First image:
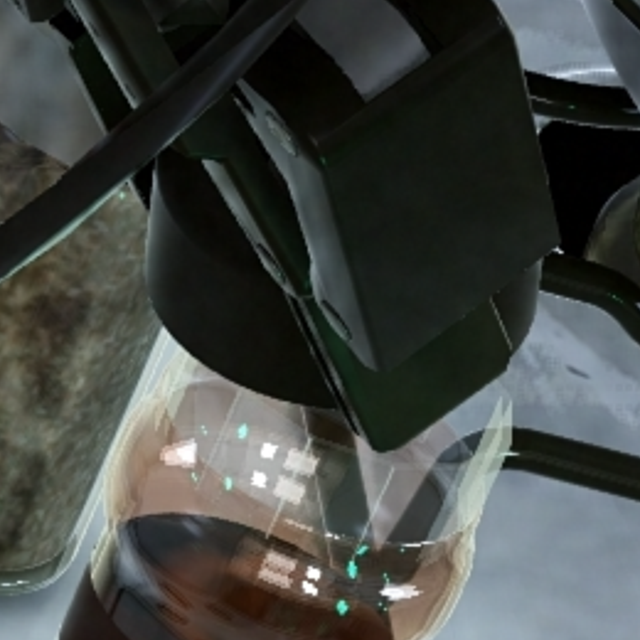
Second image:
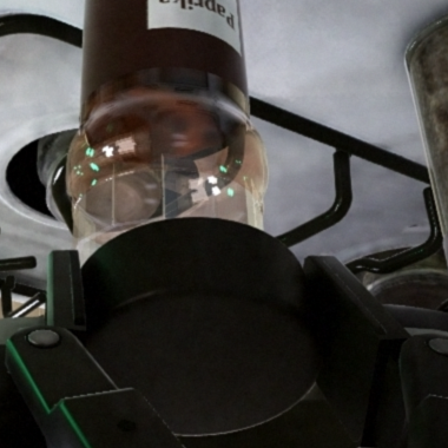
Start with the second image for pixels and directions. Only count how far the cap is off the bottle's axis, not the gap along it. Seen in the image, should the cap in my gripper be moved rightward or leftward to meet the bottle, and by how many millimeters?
Leftward, 4 mm
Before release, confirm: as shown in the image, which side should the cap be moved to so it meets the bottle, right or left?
Left
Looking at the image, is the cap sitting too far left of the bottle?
No
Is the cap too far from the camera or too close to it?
Too close to the camera, by 5 mm.
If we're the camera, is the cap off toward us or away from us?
toward us
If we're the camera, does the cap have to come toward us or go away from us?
away from us
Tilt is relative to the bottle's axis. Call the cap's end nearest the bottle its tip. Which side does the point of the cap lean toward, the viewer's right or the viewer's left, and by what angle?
The viewer's left, 4°
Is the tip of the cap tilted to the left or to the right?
The tip is tilted to the left.
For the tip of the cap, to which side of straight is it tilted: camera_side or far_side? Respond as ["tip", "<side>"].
["tip", "far_side"]
